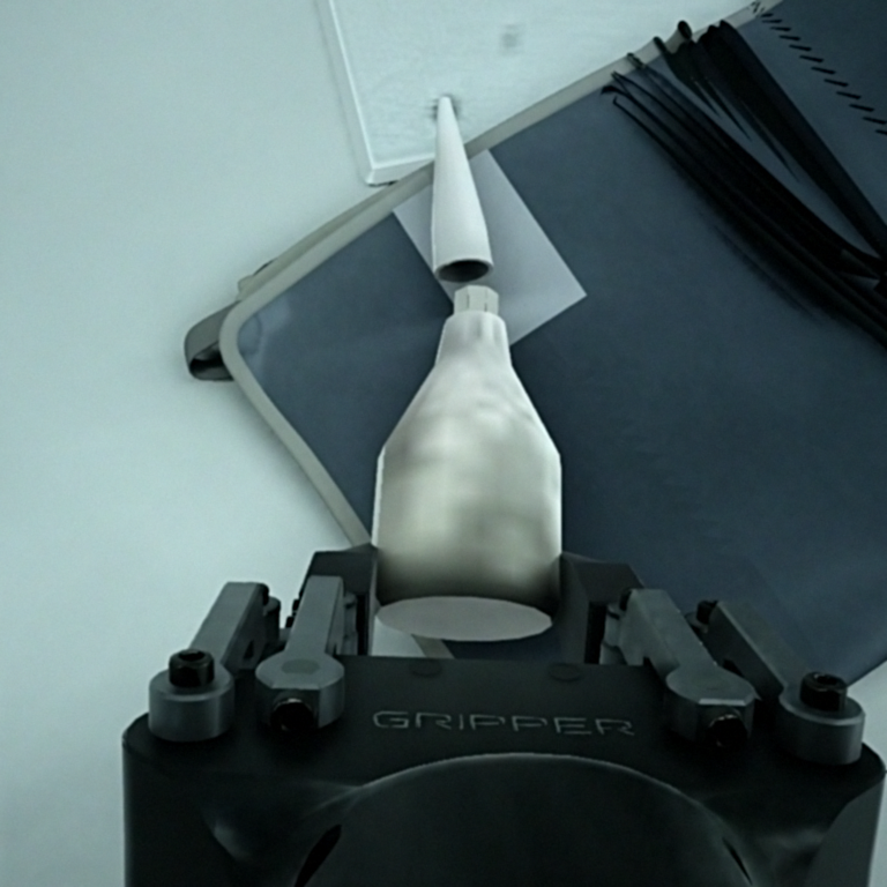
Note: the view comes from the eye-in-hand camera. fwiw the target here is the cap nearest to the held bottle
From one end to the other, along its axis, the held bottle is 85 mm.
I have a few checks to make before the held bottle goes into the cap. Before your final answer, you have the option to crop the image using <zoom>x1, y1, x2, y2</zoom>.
<zoom>340, 190, 620, 470</zoom>
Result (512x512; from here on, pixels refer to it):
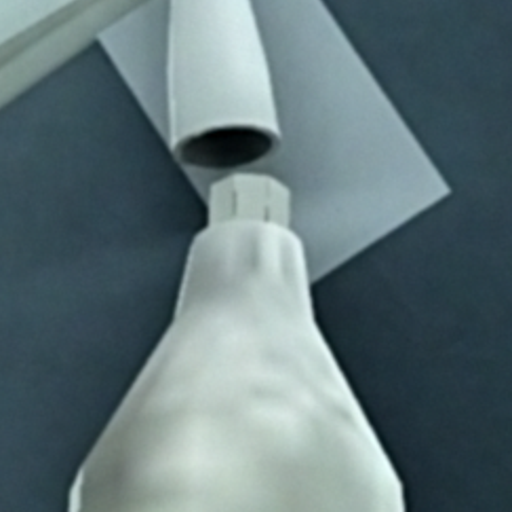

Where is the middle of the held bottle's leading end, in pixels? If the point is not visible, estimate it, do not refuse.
(249, 196)

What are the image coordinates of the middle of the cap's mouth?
(226, 148)

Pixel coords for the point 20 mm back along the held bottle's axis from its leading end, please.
(244, 319)

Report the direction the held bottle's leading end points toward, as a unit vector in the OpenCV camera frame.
[0.05, -0.91, 0.41]

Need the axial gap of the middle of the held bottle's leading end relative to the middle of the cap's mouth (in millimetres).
7

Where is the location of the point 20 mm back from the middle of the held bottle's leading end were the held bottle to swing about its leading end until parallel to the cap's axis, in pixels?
(264, 329)

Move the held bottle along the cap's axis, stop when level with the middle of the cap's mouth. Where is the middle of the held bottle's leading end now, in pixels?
(243, 148)

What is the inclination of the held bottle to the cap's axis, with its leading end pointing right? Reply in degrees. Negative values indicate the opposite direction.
8

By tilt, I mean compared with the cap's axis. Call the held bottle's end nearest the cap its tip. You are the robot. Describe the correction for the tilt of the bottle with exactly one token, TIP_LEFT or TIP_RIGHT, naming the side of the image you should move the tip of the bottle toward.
TIP_LEFT

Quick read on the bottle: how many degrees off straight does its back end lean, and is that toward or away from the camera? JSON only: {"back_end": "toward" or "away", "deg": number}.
{"back_end": "toward", "deg": 11}

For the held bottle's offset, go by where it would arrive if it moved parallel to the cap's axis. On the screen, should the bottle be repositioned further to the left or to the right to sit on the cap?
It should be repositioned further to the left.

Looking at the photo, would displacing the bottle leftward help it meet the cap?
Yes

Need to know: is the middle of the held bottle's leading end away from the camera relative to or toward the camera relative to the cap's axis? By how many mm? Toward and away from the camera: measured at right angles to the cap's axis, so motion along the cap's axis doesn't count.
1 mm away
